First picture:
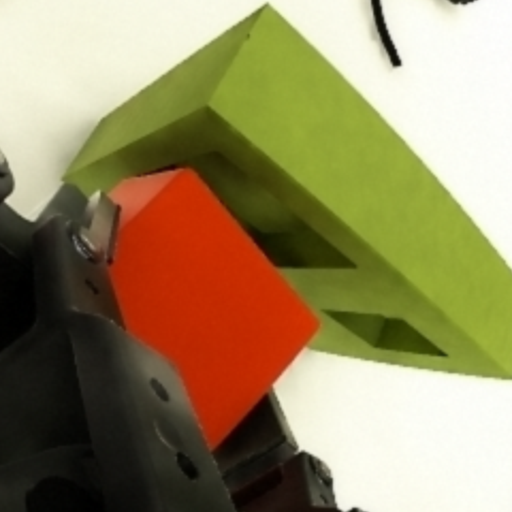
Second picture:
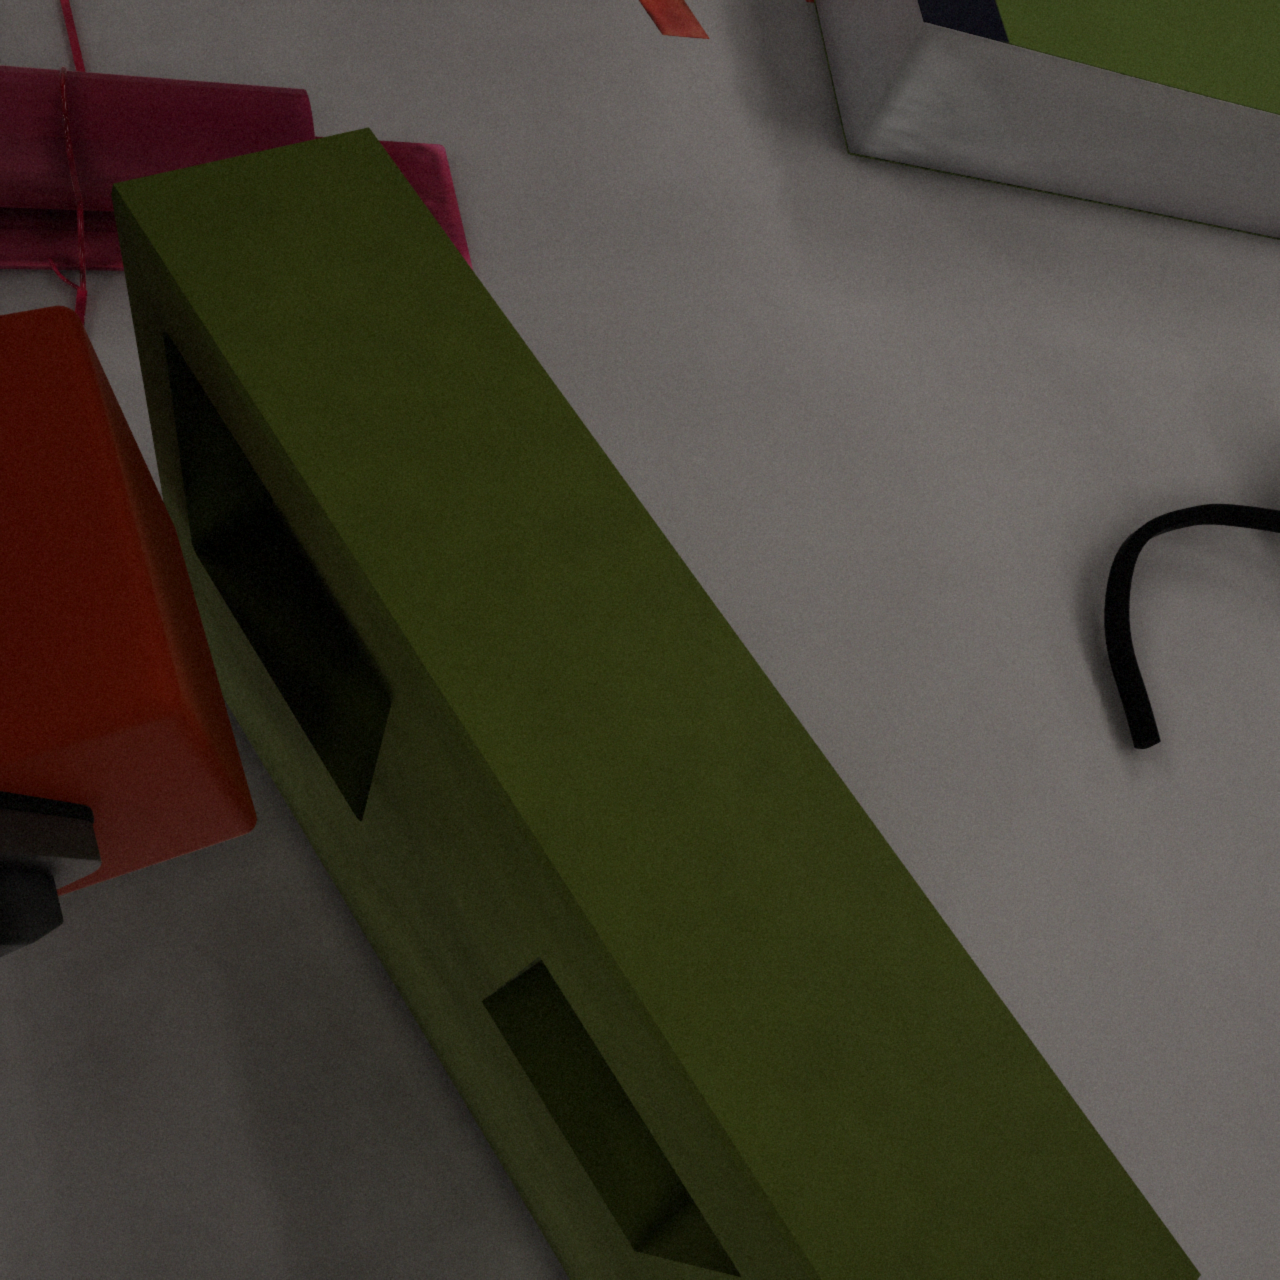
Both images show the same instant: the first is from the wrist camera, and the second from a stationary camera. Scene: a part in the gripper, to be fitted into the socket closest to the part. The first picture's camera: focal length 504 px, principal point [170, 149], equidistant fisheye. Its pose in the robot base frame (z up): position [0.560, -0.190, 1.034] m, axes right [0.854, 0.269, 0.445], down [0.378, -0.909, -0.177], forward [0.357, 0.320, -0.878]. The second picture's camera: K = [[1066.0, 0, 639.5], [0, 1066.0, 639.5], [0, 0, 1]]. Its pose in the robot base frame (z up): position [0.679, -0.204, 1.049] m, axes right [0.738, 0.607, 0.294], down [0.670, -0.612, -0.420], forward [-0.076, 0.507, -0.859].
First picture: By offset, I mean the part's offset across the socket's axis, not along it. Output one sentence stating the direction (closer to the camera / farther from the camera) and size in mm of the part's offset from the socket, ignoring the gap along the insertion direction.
The part is 5.8 mm closer to the camera.
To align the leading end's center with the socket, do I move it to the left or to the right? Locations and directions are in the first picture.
right
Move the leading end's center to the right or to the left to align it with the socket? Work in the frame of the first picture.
right
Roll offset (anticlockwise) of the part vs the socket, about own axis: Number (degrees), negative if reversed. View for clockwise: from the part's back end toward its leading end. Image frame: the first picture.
2
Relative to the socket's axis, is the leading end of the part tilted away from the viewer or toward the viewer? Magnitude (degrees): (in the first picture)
1° toward
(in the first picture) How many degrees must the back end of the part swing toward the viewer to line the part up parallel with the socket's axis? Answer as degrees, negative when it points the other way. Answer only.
1
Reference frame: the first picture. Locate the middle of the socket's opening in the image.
[235, 221]
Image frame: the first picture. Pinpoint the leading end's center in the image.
[215, 244]
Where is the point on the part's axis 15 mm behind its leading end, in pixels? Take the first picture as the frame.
[174, 286]
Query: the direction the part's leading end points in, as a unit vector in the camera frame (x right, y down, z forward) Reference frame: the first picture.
[0.69, -0.65, 0.33]
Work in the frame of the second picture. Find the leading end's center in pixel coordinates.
[177, 593]
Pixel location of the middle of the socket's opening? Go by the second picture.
[273, 605]
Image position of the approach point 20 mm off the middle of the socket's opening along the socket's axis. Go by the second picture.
[117, 673]
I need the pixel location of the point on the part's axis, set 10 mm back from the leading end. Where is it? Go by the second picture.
[90, 616]
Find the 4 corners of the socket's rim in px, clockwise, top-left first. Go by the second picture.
[161, 323], [394, 690], [361, 825], [192, 548]
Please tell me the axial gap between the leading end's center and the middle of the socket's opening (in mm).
10.0
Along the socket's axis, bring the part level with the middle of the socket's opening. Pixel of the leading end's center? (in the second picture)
[255, 561]
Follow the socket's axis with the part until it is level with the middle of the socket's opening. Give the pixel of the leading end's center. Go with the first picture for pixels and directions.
[232, 211]
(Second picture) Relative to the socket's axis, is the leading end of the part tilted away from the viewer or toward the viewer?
toward
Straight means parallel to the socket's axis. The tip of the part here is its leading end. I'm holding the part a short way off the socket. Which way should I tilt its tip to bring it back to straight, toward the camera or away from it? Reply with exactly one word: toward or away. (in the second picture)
away
